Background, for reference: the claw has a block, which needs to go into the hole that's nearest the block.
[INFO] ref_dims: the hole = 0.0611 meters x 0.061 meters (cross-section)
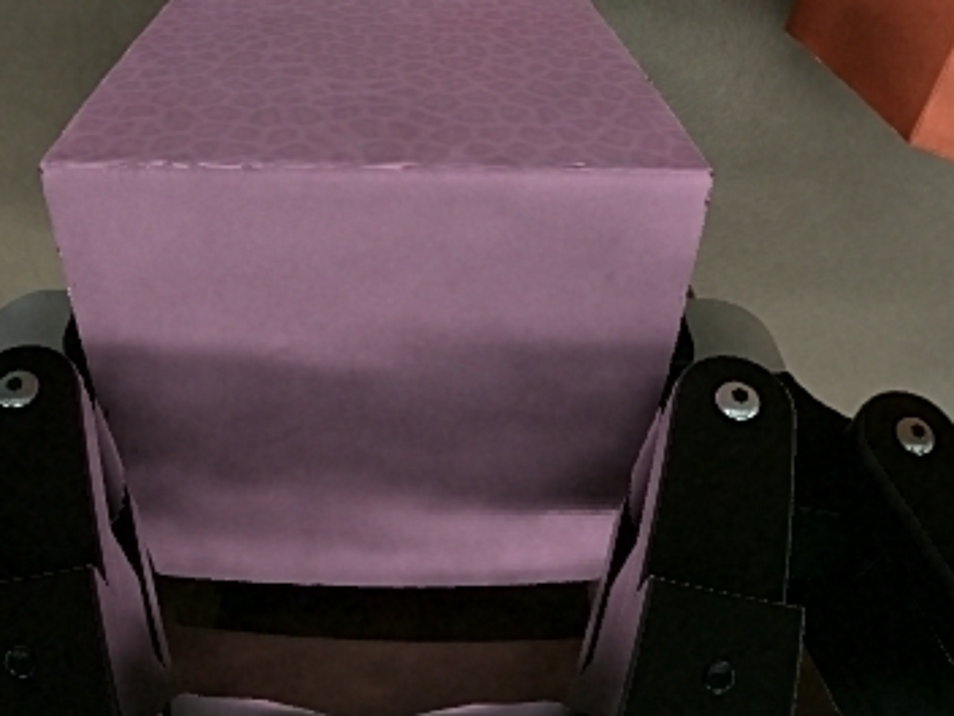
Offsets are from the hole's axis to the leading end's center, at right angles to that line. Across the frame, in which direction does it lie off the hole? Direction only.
left

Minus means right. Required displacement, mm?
-5 mm

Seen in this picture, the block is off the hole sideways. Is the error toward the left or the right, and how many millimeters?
Toward the left, 5 mm

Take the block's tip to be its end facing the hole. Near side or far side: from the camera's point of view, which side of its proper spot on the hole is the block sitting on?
Far side

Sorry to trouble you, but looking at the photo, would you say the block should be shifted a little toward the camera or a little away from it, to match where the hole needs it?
toward

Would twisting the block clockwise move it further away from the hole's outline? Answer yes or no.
No
